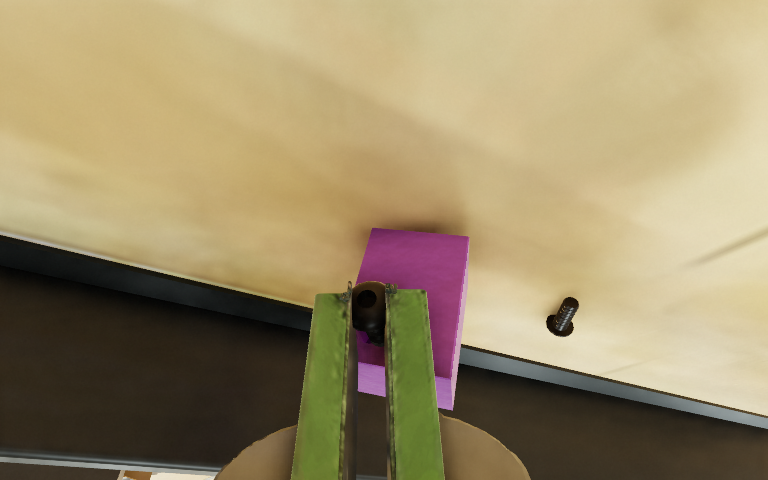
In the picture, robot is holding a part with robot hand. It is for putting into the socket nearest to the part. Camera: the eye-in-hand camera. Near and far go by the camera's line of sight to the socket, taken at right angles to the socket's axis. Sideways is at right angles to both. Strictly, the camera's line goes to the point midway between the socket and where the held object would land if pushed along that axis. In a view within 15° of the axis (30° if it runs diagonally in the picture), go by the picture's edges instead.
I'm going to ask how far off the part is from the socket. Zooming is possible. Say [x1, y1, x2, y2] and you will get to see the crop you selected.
[320, 270, 460, 410]
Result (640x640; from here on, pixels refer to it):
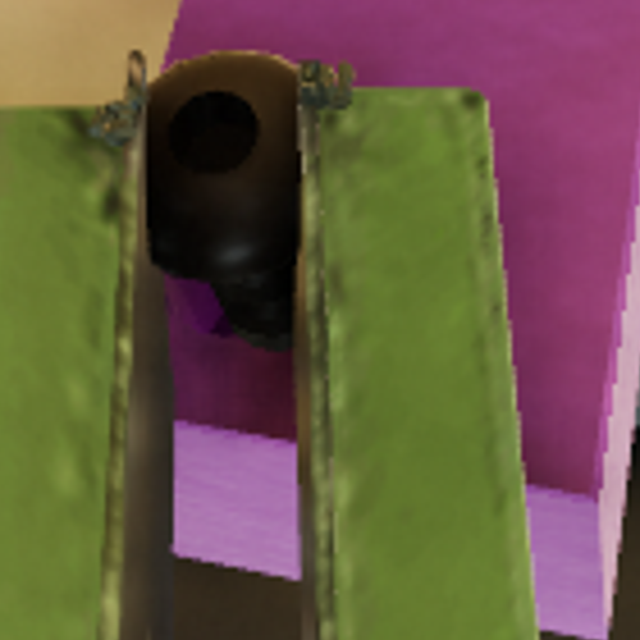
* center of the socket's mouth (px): (228, 274)
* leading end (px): (283, 301)
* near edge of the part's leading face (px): (307, 353)
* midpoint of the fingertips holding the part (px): (227, 236)
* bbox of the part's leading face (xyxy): [227, 246, 340, 359]
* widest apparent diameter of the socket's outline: 130 px
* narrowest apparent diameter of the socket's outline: 117 px
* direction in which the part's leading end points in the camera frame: [0.15, 0.56, 0.81]
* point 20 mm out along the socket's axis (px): (149, 104)
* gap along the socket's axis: 6.0 mm
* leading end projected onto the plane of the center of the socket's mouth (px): (301, 344)
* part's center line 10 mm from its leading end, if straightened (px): (249, 219)
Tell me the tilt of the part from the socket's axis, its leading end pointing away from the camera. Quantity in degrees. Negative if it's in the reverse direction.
1
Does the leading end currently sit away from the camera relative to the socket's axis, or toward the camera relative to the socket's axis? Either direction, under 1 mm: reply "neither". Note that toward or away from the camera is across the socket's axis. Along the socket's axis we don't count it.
toward
